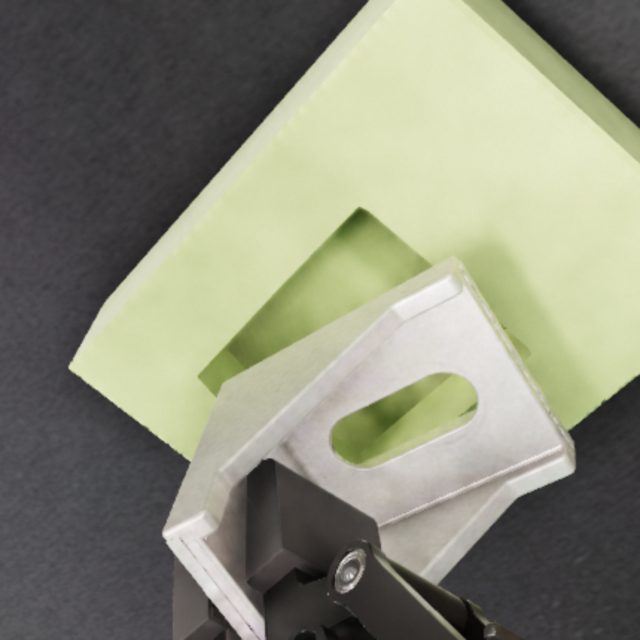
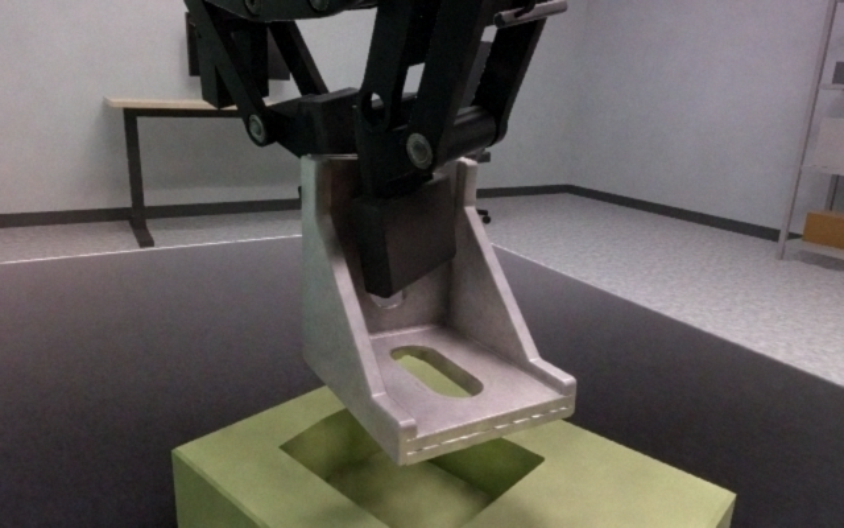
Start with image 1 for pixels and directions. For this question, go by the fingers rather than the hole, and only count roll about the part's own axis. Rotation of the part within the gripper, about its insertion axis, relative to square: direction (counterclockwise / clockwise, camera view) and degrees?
clockwise, 16°
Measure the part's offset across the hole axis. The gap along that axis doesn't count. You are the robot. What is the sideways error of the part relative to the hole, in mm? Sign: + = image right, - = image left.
+6.4 mm
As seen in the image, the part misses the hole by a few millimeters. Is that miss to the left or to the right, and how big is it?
To the right, 6.4 mm
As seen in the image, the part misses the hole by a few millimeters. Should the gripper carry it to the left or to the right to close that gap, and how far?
To the left, 6.4 mm
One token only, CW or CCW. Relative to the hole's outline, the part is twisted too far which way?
CW
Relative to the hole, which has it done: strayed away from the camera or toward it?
toward
